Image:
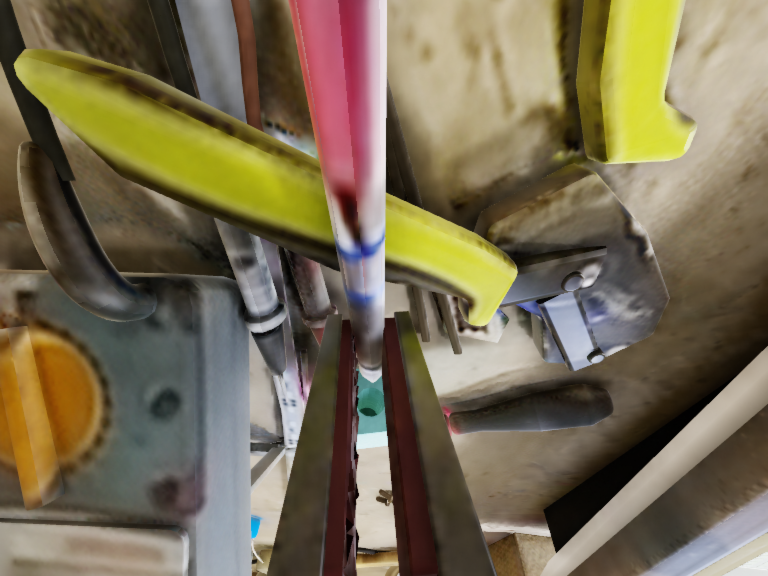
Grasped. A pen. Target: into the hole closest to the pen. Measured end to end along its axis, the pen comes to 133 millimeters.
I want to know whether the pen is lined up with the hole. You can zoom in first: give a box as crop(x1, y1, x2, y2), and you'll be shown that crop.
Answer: crop(330, 340, 440, 450)
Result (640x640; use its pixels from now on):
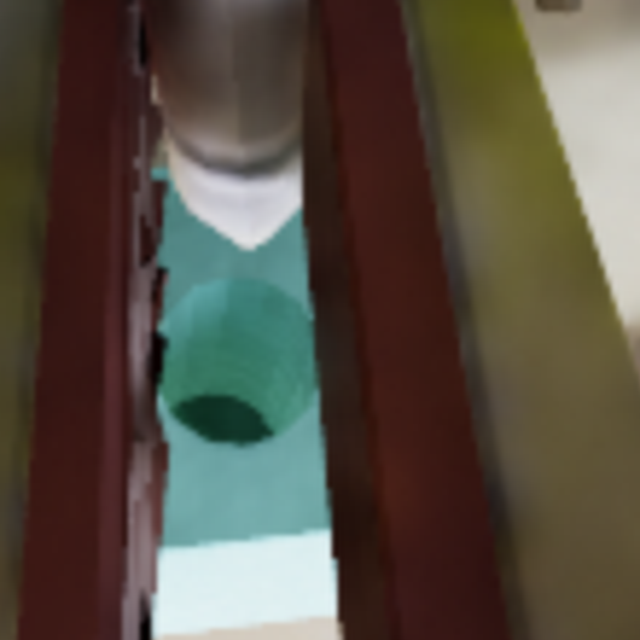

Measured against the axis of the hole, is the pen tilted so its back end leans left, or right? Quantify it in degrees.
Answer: Left, 5 deg

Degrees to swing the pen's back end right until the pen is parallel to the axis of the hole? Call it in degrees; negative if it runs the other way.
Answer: 5

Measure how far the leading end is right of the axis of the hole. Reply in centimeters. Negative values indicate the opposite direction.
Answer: 0.02

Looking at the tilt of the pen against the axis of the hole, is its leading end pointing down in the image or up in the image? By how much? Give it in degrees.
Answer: Down, 2 deg

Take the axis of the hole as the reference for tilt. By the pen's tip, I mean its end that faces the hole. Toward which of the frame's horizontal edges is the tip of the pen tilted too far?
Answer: Toward the bottom edge

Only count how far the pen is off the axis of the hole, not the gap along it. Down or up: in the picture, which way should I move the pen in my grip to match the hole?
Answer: down

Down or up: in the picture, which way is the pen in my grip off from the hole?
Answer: up

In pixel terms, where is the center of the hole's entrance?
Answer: (238, 359)

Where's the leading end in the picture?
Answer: (249, 233)

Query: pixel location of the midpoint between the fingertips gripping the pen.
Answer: (231, 50)

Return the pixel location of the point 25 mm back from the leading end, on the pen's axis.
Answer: (234, 49)

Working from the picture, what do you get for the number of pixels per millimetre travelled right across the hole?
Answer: 17.2

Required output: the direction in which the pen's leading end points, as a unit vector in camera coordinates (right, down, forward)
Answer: [0.00, 0.60, 0.80]

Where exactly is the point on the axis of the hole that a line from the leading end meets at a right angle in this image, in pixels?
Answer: (244, 334)

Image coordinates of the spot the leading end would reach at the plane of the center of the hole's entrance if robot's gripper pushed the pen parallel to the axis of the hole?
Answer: (243, 262)
